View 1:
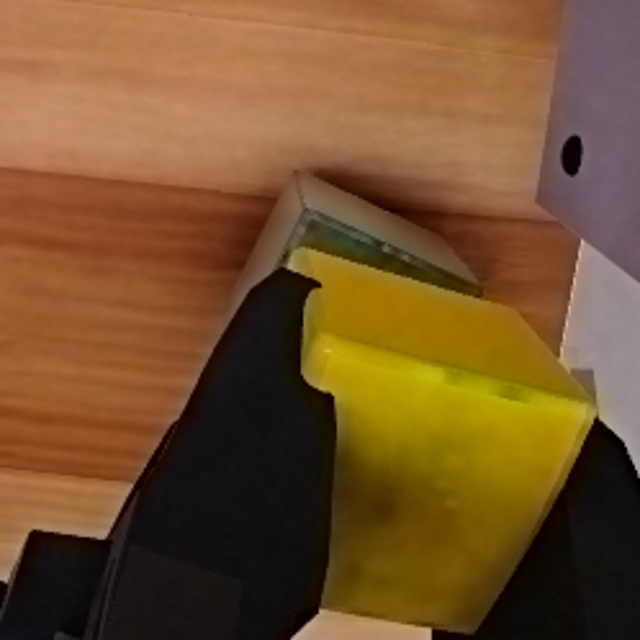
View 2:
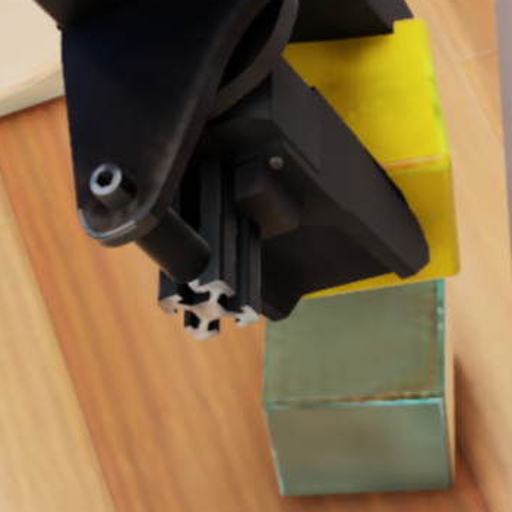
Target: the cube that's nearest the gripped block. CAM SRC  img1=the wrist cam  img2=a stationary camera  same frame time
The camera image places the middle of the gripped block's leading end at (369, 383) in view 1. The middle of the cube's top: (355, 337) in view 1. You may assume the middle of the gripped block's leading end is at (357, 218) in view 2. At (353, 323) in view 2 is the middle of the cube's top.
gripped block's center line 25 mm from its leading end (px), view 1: (407, 488)
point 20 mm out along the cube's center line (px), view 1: (375, 395)
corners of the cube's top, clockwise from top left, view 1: (306, 206), (490, 289), (398, 452), (218, 381)
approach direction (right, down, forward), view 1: [-0.13, -0.15, 0.98]
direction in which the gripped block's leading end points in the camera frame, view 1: [-0.13, -0.15, 0.98]
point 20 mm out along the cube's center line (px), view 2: (342, 250)
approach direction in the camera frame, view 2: [0.08, 0.60, 0.79]
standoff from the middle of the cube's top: 24 mm
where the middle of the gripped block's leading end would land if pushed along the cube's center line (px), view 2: (369, 308)
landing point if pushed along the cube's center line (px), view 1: (345, 314)
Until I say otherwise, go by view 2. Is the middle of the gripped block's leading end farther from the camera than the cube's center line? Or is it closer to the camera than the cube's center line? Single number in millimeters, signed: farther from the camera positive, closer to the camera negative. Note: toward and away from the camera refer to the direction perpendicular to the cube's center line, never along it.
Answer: 3
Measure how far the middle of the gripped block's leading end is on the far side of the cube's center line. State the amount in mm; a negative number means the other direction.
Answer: 3
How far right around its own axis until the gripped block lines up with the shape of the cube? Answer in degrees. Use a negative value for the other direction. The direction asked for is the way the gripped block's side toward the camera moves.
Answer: -8
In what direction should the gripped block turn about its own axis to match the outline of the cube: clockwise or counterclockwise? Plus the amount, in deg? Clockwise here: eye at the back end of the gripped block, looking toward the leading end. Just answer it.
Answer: clockwise, 8°
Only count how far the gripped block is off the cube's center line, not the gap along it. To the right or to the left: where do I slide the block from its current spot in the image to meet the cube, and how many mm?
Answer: To the left, 3 mm
